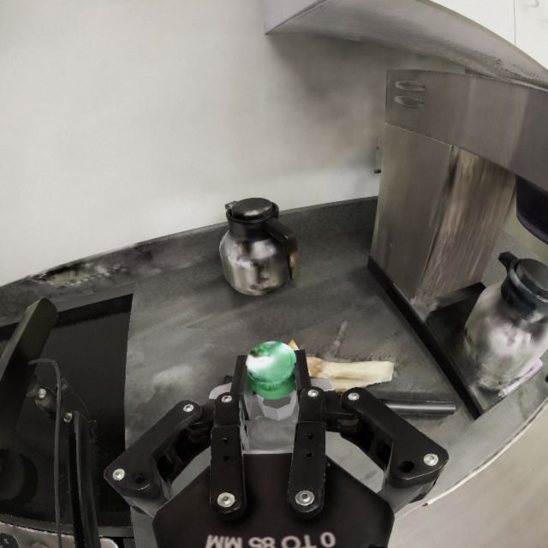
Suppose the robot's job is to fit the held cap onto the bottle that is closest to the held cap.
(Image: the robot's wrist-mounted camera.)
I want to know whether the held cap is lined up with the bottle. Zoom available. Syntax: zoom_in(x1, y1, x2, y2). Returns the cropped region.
zoom_in(210, 330, 310, 430)
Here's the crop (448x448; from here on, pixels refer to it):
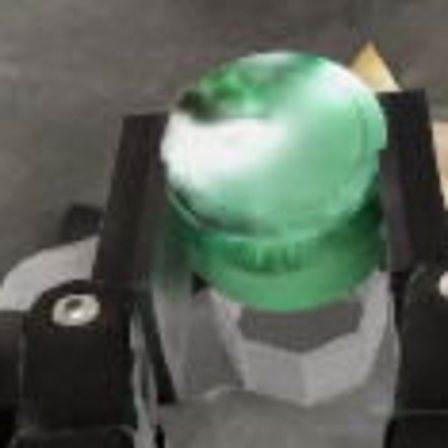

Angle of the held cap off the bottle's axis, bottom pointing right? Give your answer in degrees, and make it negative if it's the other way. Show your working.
Bottom at [288, 218]
10 mm back along its center line: [279, 180]
If it were straight, that would be at [284, 181]
The difference has a component of 3.9 px left
At about 7.44 px/mm, that's 3.9 / 7.44 = 0.5 mm
Its rear end leans asin(0.5 / 10) = 3° that way, so its bottom points right
So: +3

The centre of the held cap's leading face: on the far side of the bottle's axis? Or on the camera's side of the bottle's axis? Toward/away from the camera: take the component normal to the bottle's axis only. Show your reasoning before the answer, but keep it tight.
Bottom at [288, 218], bottle at [297, 286]
Gap along the axis ≈ 9.9 mm
Pushed straight on, it lands at [292, 252]
Its miss has a component of 35.2 px away from the camera
Scale that way ≈ 5.89 px/mm
Offset = 35.2 / 5.89 = 6.0 mm
So: far side

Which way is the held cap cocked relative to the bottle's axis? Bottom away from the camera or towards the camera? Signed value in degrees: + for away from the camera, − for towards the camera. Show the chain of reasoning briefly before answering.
Bottom at [288, 218]
10 mm back along its center line: [279, 180]
If it were straight, that would be at [284, 181]
The difference has a component of 1.5 px away from the camera
At about 6.15 px/mm, that's 1.5 / 6.15 = 0.2 mm
Its rear end leans asin(0.2 / 10) = 1° that way, so its bottom points towards the camera
So: -1

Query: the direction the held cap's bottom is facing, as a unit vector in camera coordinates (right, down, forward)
[0.11, 0.79, 0.60]

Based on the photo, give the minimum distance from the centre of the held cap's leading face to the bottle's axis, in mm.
6.0
